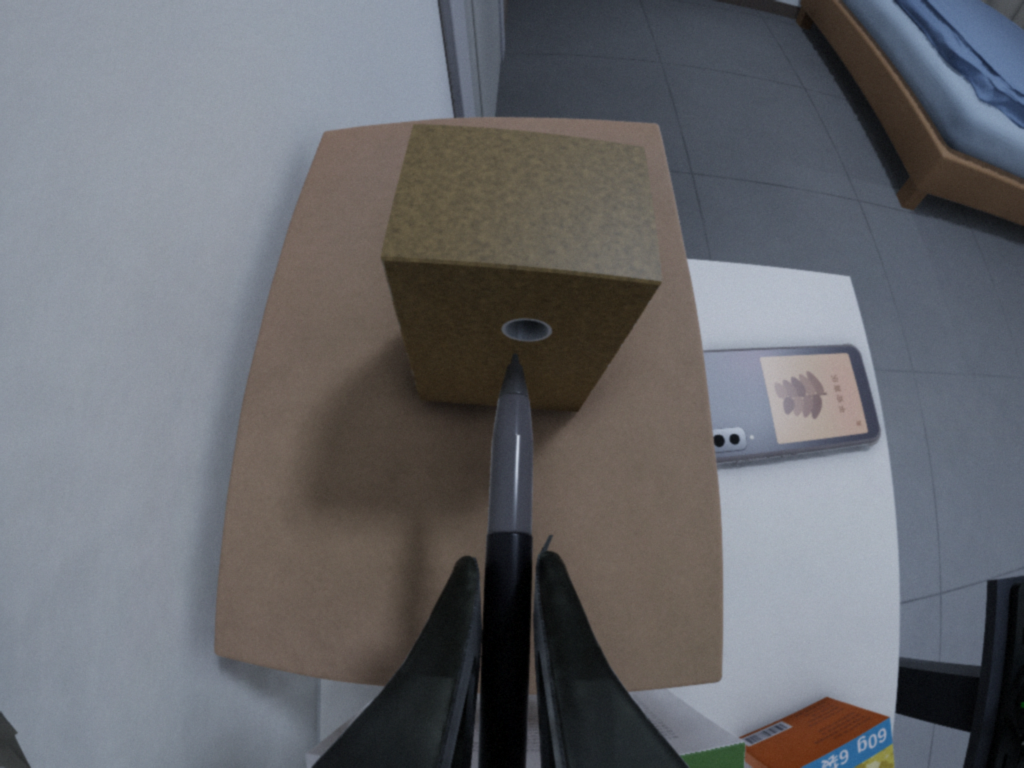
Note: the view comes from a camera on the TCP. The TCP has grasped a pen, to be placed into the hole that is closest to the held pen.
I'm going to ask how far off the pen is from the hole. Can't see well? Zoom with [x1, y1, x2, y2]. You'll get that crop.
[450, 300, 640, 490]
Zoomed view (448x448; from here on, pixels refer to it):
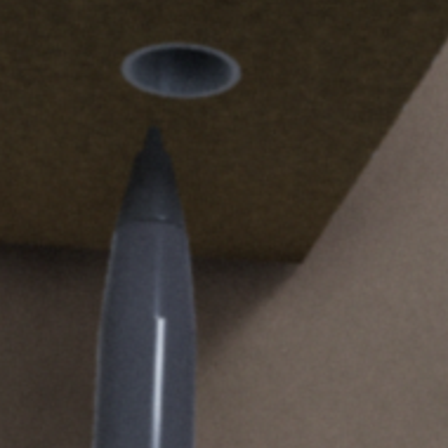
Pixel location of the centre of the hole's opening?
(181, 71)
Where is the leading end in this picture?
(153, 125)
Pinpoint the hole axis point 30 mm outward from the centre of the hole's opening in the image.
(167, 366)
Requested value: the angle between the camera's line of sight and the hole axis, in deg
63°
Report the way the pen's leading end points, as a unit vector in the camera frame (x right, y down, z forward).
[0.03, -0.91, 0.42]
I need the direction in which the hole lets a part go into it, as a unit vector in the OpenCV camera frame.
[0.05, -0.93, 0.35]
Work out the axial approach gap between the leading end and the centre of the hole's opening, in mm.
4 mm
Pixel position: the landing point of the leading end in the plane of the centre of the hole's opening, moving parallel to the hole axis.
(156, 88)
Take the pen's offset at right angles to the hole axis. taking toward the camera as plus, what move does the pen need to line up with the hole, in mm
+4 mm
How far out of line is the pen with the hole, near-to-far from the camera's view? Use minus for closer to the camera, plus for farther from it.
+4 mm
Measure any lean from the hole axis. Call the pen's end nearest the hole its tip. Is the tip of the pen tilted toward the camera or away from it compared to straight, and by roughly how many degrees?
Away from the camera, 4°
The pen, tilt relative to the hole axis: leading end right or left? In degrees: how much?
Left, 1°
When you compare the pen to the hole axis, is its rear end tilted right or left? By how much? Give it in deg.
Right, 1°
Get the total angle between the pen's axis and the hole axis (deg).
4°
